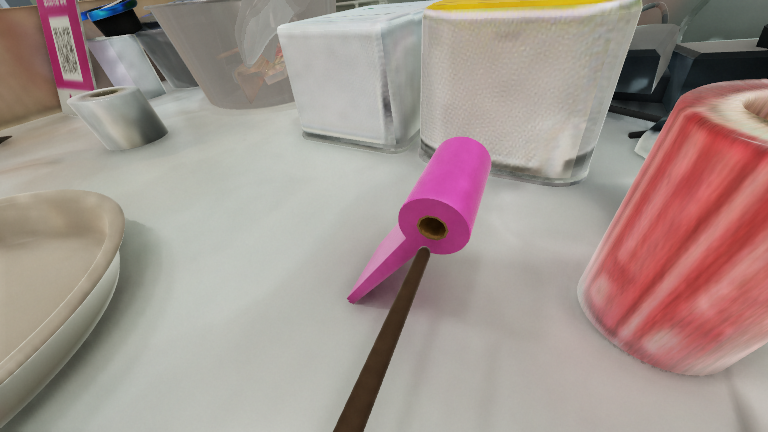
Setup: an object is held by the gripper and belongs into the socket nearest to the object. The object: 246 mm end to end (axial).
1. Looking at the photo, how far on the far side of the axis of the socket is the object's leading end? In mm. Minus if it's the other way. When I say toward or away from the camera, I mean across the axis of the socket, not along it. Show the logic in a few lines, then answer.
Leading end at [425, 249], socket at [432, 228]
Gap along the axis ≈ 2.5 mm
Pushed straight in, it lands at [427, 244]
Its miss has a component of 16.4 px farther from the camera
Scale that way ≈ 2.32 px/mm
Offset = 16.4 / 2.32 = 7.1 mm
Answer: 7.1

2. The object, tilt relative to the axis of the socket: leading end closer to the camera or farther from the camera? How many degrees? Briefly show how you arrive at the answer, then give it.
If it were straight, the object would be seen about 49° from end-on
It's seen about 48° from end-on
Its back end leans 49 - 48 = 1° closer to the camera, so its leading end points farther from the camera
Answer: Farther, 1 degree
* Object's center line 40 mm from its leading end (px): [367, 385]
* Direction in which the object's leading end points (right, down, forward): [0.39, -0.60, 0.70]
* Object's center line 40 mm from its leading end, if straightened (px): [365, 386]
